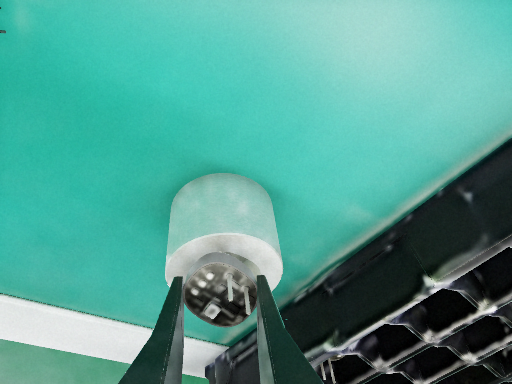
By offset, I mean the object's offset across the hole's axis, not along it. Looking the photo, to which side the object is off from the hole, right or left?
Left
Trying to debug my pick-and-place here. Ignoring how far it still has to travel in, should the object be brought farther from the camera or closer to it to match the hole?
Farther
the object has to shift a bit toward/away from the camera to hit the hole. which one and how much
away, 3 mm
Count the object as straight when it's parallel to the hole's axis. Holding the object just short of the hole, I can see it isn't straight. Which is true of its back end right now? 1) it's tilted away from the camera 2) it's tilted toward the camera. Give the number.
2
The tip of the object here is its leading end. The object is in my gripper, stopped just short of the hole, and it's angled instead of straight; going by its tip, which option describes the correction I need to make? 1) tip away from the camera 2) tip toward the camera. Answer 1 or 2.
2
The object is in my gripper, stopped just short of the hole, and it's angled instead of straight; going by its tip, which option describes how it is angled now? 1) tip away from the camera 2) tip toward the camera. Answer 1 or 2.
1
